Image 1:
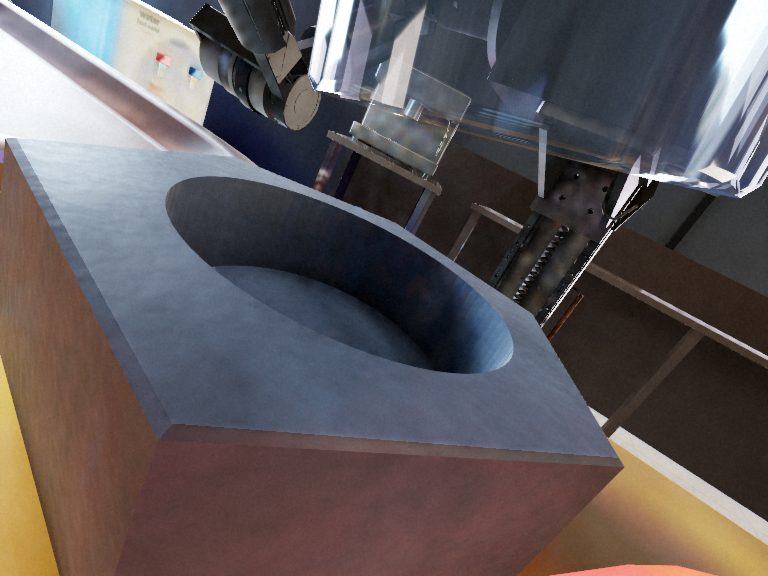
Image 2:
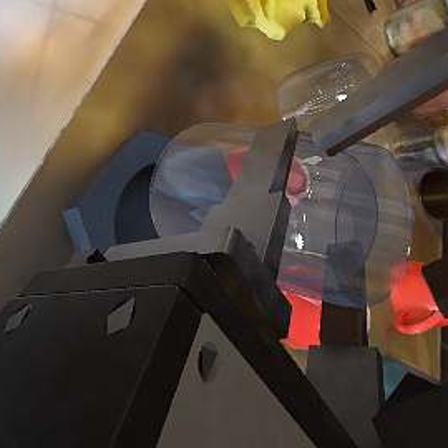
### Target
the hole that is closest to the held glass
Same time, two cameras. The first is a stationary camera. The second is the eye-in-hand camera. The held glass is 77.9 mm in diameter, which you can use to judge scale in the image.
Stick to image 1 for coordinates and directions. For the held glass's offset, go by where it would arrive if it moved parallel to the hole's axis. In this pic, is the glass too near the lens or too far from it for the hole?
Too near

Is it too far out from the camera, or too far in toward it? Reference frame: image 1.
Too far in toward the camera, 1.5 mm.

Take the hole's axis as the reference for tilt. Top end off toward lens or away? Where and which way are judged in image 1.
toward

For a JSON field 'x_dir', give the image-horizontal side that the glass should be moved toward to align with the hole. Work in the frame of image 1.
left

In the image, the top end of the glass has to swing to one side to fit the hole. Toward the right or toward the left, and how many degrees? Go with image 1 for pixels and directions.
Toward the right, 12°

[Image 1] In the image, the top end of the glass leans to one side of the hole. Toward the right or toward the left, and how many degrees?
Toward the left, 12°

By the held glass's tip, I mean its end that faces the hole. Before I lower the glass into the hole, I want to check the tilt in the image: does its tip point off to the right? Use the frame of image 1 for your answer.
Yes
